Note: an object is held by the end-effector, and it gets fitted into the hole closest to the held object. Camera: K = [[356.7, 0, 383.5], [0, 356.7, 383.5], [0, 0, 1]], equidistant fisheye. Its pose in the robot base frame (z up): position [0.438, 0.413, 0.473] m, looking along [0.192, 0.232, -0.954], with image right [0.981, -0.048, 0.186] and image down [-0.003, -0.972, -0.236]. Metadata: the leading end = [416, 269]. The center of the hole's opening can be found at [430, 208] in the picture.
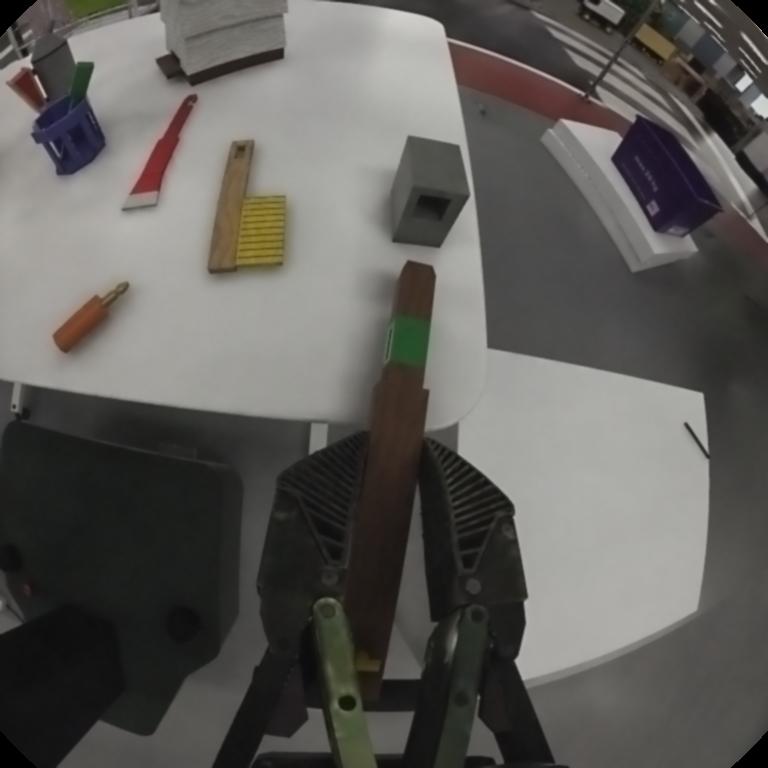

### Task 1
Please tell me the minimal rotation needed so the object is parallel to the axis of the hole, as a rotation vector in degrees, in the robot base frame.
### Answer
[-4, 0, 9]

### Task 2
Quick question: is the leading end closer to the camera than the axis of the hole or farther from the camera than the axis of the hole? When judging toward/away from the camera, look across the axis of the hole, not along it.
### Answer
farther

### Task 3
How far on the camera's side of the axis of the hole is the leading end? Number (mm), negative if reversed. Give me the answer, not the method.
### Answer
-6.0

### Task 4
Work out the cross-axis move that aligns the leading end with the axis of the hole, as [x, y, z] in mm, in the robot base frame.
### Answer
[7.4, -0.3, 8.9]

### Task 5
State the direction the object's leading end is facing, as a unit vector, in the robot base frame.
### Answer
[0.19, 0.98, 0.07]

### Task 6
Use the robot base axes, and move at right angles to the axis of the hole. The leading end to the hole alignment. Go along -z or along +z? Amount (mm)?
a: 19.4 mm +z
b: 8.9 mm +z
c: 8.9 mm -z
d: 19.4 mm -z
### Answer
b

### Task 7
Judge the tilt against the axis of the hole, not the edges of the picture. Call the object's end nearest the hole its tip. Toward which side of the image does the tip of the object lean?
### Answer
Right

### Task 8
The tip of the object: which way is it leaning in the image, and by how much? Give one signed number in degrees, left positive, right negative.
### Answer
-9°

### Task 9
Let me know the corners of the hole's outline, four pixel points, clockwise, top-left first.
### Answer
[420, 194], [451, 199], [440, 221], [411, 217]

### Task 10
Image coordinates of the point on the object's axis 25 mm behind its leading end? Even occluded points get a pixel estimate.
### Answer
[410, 315]

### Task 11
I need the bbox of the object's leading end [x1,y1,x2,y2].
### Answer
[400, 258, 434, 279]

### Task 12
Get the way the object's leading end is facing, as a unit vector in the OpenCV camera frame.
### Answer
[0.15, -0.97, 0.20]

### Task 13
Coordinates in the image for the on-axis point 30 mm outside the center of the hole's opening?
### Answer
[435, 254]

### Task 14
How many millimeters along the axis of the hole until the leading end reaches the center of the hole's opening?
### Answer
34.4 mm

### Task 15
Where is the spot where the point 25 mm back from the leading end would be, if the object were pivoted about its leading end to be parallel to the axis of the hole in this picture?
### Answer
[419, 314]

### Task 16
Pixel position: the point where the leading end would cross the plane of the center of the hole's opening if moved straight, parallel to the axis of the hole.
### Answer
[413, 216]

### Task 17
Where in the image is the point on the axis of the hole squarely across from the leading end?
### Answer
[436, 261]
